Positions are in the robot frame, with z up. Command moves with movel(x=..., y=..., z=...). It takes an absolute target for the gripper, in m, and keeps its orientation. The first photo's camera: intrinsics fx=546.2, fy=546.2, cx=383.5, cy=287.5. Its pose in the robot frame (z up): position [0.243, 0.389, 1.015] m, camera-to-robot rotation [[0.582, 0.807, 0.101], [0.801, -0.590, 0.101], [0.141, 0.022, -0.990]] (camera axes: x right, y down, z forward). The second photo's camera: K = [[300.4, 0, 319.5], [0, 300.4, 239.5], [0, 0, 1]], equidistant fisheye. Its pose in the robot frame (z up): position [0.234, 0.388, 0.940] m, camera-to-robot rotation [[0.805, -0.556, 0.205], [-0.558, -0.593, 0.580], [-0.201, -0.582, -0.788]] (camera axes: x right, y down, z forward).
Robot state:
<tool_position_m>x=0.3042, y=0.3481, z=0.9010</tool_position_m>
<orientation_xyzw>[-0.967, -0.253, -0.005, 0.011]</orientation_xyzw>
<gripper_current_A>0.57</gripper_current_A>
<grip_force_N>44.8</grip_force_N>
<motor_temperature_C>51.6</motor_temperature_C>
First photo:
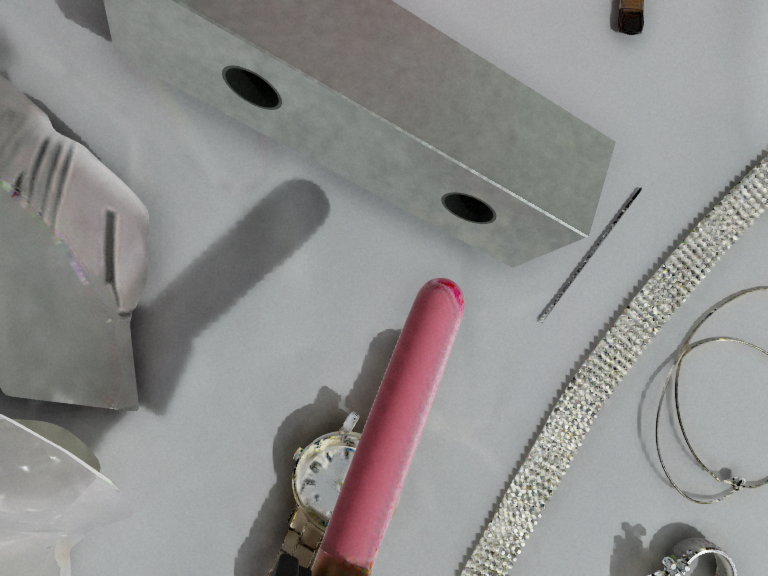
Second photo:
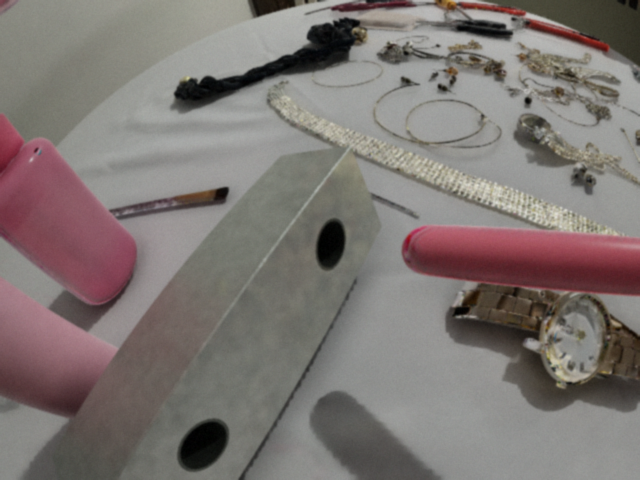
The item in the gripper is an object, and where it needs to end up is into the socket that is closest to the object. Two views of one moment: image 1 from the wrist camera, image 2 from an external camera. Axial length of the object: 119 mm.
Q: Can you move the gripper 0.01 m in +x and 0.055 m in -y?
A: movel(x=0.3142, y=0.2931, z=0.9010)

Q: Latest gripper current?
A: 0.57 A
